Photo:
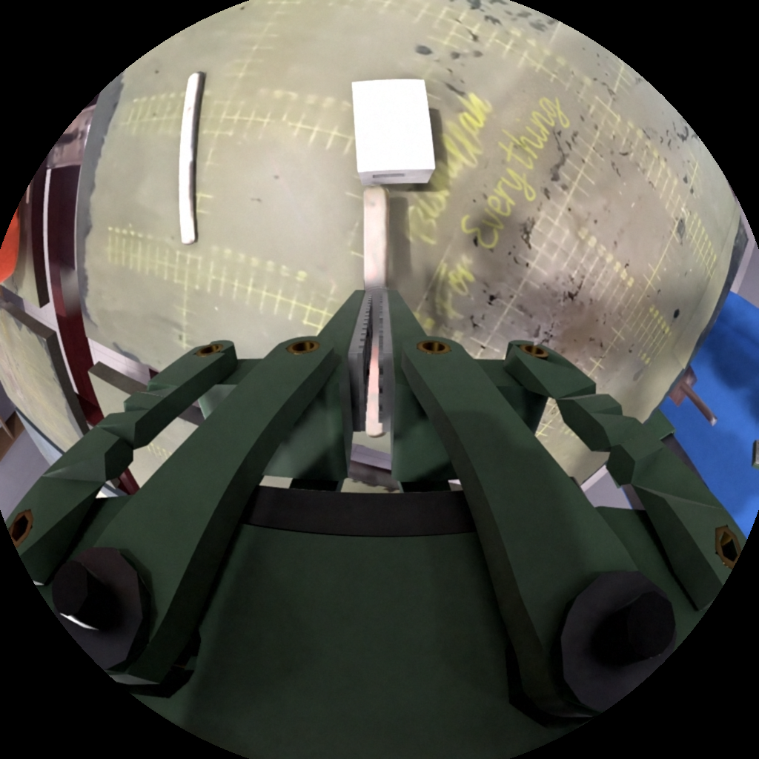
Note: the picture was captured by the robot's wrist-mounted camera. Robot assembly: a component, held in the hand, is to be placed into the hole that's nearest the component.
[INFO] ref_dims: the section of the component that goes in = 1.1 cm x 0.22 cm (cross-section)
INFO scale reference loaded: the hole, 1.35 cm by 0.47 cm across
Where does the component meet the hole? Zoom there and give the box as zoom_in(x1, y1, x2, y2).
zoom_in(290, 150, 430, 290)
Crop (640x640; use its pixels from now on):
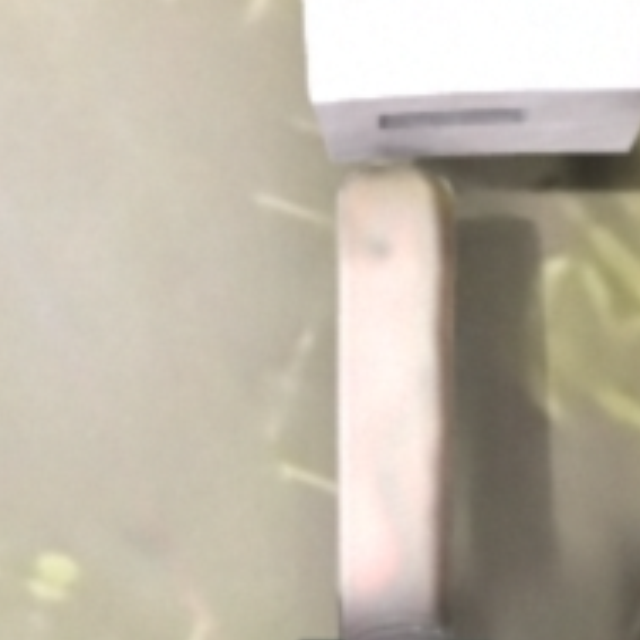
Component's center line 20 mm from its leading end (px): [396, 359]
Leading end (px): [396, 165]
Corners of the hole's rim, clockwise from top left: [376, 115], [531, 107], [527, 123], [379, 130]
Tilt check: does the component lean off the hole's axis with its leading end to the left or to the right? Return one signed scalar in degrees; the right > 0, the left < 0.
4
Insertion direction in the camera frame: [-0.06, -0.92, -0.40]
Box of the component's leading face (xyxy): [346, 161, 447, 170]
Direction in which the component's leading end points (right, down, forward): [0.00, -0.92, -0.40]
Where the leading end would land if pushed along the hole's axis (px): [395, 145]
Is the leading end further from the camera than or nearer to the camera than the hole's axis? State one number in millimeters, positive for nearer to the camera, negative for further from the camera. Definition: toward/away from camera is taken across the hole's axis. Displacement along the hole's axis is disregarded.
-7.6
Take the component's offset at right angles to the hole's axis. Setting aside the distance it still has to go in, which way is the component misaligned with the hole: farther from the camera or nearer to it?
Farther
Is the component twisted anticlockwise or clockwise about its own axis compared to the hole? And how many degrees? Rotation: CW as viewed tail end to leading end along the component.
10° clockwise
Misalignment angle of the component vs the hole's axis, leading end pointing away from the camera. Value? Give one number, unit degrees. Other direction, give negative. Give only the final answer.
0
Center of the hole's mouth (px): [453, 118]
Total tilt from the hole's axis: 4°
